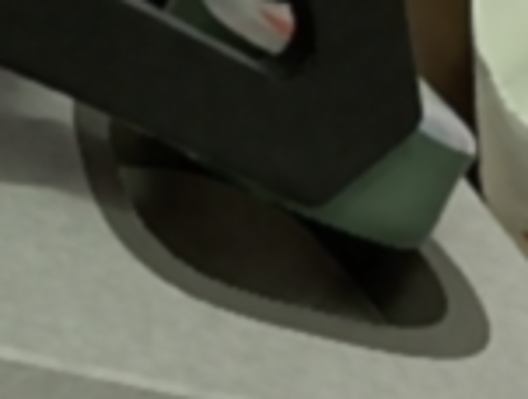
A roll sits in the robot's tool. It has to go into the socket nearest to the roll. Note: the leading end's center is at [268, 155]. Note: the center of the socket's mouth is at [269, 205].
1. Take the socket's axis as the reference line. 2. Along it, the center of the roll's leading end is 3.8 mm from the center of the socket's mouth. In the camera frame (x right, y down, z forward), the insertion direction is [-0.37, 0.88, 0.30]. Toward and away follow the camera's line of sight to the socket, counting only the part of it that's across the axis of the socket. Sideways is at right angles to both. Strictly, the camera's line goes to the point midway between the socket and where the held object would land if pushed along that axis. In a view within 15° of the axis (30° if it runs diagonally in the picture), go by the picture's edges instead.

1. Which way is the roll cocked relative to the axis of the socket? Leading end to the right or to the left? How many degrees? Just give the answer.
2° left
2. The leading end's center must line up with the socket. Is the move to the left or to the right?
right
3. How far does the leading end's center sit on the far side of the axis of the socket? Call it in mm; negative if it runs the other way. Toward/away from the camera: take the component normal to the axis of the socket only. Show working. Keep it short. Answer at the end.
Leading end at [268, 155], socket at [269, 205]
Gap along the axis ≈ 3.8 mm
Pushed straight in, it lands at [253, 182]
Its miss has a component of 12.3 px further from the camera
Scale that way ≈ 3.82 px/mm
Offset = 12.3 / 3.82 = 3.2 mm
Answer: 3.2
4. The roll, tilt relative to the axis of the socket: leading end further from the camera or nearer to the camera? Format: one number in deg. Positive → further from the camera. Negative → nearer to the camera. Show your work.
Leading end at [268, 155]
10 mm back along its center line: [311, 77]
If it were straight, that would be at [306, 79]
The difference has a component of 4.9 px further from the camera
At about 3.05 px/mm, that's 4.9 / 3.05 = 1.6 mm
Its back end leans asin(1.6 / 10) = 9° that way, so its leading end points nearer to the camera
Answer: -9
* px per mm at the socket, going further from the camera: 3.9
